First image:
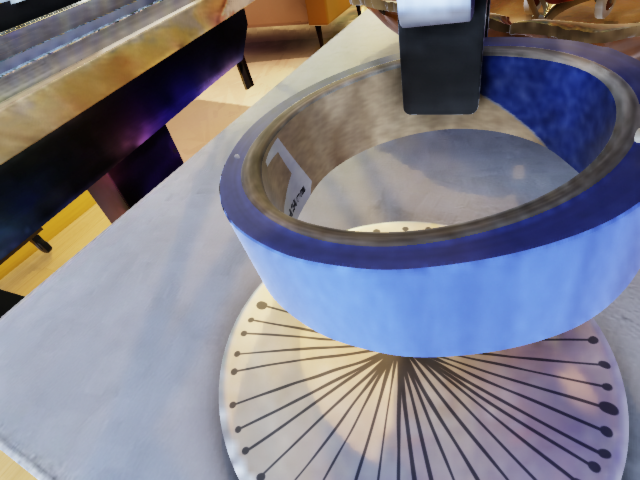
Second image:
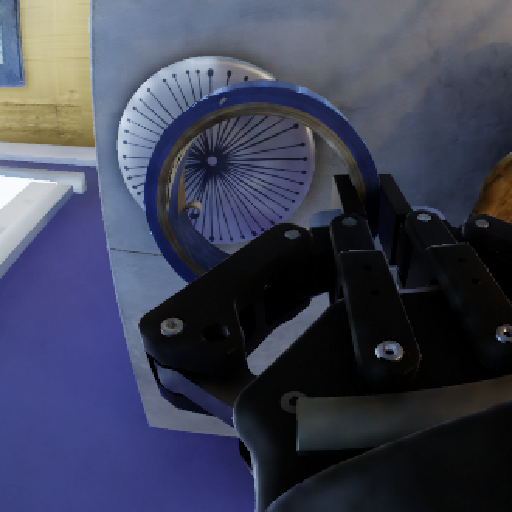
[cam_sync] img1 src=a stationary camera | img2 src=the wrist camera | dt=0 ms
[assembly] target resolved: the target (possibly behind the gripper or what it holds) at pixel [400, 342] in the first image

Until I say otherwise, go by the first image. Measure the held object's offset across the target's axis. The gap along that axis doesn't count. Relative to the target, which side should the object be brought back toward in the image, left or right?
Left
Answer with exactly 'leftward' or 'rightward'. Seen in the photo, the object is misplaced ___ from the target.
rightward
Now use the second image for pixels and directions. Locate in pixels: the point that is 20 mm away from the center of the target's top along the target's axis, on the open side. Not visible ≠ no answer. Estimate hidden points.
[206, 177]
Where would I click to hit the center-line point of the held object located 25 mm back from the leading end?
[261, 211]
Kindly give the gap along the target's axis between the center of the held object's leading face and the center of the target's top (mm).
29 mm
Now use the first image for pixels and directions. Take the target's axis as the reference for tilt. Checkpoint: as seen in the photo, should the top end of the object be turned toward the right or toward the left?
right
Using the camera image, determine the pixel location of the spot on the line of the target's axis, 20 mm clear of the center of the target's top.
[398, 297]
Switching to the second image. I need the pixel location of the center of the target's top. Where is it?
[212, 160]
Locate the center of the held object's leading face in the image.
[263, 188]
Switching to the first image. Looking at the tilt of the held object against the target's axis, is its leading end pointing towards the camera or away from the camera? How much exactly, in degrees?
Towards, 1°
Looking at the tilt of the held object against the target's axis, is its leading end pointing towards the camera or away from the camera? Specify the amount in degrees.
Towards, 1°
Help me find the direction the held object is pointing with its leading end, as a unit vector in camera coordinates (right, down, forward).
[0.27, 0.72, 0.64]
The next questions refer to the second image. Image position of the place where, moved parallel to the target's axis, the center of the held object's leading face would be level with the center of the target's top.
[265, 162]
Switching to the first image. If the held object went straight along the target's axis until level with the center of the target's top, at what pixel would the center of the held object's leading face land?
[422, 271]
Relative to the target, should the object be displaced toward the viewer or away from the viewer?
Toward the viewer
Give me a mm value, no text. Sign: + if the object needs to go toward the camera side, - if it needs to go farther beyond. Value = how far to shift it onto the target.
26
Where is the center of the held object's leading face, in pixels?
[423, 200]
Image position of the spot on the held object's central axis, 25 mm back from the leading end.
[412, 114]
